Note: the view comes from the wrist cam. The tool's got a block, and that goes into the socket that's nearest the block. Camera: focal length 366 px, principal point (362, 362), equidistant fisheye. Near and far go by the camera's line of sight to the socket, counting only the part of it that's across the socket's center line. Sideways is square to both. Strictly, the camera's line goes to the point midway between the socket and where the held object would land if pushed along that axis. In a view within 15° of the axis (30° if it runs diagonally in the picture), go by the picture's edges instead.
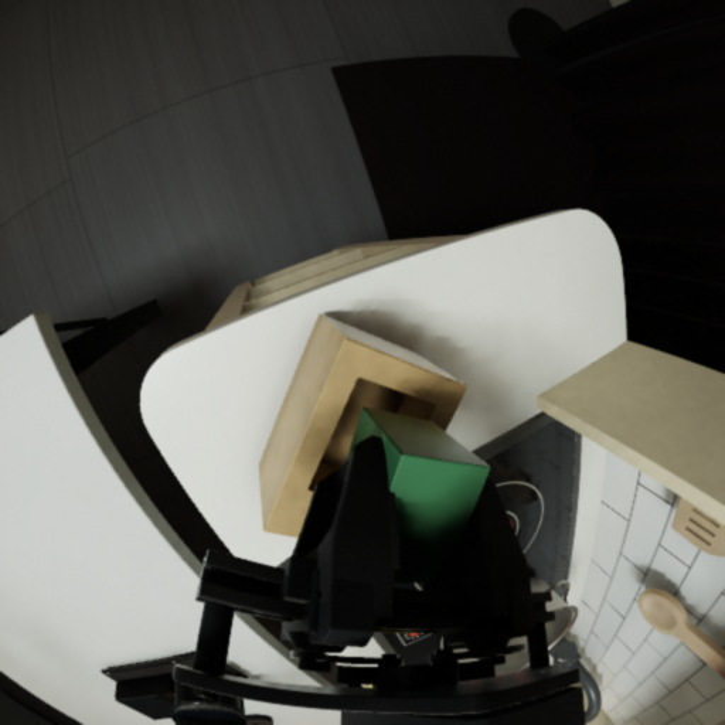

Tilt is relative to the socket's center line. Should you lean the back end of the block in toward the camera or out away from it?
away
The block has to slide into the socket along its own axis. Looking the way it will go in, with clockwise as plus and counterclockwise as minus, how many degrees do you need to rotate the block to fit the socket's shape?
+6°
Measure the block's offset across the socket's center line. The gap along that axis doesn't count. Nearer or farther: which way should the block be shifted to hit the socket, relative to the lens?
Nearer
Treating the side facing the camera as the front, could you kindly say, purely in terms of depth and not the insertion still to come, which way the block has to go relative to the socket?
Toward the front
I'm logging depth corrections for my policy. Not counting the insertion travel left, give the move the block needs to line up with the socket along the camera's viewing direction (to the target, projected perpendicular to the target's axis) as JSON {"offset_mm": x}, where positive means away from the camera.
{"offset_mm": -4.8}
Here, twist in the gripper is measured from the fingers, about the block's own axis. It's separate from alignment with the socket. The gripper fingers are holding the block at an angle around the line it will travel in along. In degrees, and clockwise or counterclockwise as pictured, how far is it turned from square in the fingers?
7 degrees, counterclockwise
